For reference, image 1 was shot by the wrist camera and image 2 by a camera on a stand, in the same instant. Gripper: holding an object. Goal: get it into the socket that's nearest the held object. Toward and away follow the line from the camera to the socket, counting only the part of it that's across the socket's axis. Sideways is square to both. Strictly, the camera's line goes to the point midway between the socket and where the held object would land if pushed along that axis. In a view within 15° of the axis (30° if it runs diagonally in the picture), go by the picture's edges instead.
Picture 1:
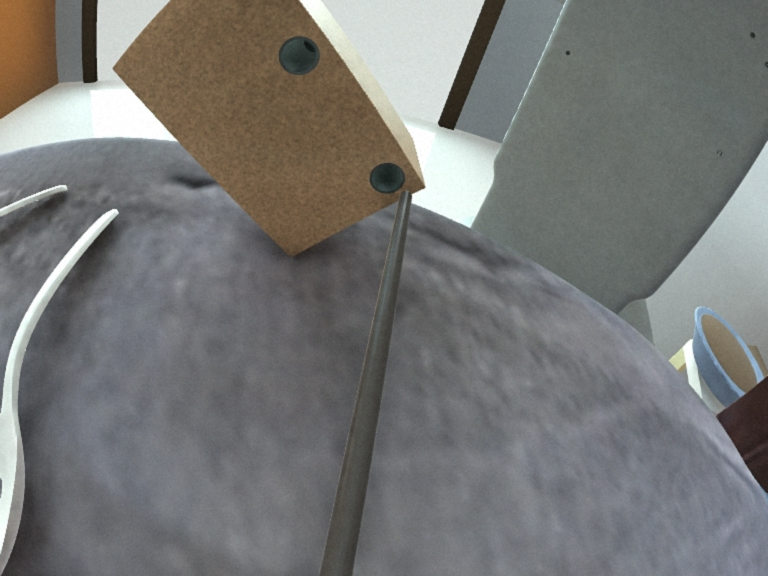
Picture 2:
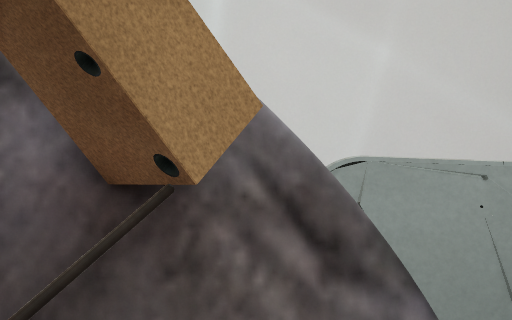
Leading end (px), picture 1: x=406, y=194
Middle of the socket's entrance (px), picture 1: x=387, y=178
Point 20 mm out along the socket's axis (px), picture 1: x=390, y=212
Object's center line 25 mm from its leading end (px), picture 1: x=397, y=243
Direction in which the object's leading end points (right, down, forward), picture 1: [0.14, -0.71, 0.69]
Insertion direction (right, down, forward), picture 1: [-0.03, -0.72, 0.69]
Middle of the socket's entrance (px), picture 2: x=166, y=165
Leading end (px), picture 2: x=171, y=187
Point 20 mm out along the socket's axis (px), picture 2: x=132, y=204
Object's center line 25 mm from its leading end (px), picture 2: x=120, y=231
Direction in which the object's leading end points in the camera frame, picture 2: [0.69, -0.61, 0.39]
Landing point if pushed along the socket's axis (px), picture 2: x=180, y=176
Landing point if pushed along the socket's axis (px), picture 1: x=404, y=186
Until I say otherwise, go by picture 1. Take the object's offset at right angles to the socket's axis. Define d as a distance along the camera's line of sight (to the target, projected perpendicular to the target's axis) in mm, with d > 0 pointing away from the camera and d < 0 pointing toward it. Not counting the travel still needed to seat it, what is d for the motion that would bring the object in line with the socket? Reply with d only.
-4
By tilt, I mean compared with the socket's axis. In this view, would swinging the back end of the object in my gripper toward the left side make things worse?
Yes
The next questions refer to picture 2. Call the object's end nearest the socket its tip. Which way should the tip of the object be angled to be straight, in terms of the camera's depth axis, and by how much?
Away from the camera, 5.5°
